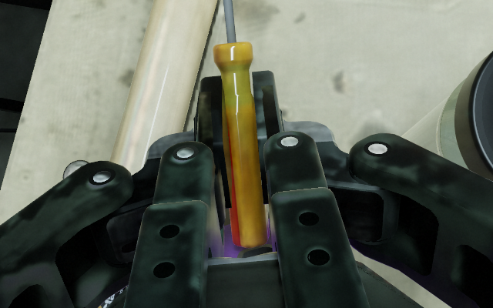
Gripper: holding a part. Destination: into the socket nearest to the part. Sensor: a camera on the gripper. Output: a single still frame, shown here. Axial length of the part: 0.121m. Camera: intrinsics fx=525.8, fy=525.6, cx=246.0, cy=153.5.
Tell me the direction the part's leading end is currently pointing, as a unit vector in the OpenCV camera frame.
[0.09, 0.97, 0.22]
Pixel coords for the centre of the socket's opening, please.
(263, 259)
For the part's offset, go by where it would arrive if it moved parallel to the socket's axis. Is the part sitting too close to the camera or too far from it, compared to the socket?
Too far
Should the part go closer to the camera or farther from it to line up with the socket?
Closer
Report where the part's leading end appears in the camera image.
(251, 242)
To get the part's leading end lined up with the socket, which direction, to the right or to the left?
right
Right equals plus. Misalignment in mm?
-3 mm
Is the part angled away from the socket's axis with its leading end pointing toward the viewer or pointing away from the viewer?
toward
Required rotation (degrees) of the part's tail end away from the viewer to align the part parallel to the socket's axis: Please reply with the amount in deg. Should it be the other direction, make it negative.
-7
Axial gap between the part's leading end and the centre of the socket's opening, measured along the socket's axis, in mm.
4 mm
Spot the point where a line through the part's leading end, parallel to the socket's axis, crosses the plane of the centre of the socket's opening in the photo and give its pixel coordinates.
(252, 252)
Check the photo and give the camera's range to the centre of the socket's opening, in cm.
16.3 cm
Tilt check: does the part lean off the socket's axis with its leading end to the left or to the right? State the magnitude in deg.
right, 1°
